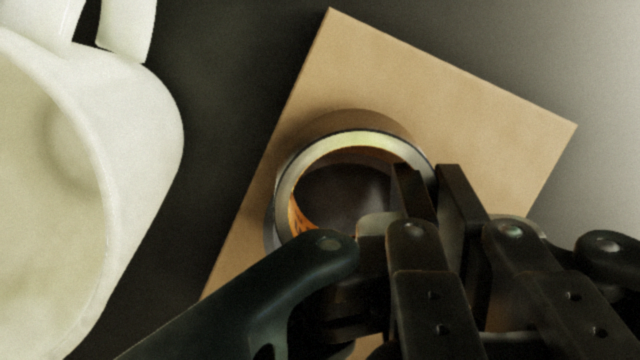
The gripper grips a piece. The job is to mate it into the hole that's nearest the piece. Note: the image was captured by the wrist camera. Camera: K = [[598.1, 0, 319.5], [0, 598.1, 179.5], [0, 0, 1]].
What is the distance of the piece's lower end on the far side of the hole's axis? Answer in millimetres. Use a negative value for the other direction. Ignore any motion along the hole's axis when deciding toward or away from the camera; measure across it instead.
-19.6
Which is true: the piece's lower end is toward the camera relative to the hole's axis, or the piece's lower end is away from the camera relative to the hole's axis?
toward
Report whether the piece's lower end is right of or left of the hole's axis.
right
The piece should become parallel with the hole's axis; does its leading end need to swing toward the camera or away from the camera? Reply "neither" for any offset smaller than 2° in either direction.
away
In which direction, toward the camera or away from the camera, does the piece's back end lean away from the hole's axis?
away
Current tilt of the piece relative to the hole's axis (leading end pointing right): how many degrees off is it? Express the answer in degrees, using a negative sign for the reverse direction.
-1
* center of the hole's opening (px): (346, 234)
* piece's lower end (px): (351, 180)
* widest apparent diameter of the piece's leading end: 149 px
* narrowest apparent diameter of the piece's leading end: 139 px
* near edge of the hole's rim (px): (340, 163)
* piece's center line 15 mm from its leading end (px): (353, 197)
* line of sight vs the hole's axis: 19°
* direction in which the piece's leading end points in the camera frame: [0.00, -0.33, 0.94]
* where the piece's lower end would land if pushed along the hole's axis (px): (350, 177)
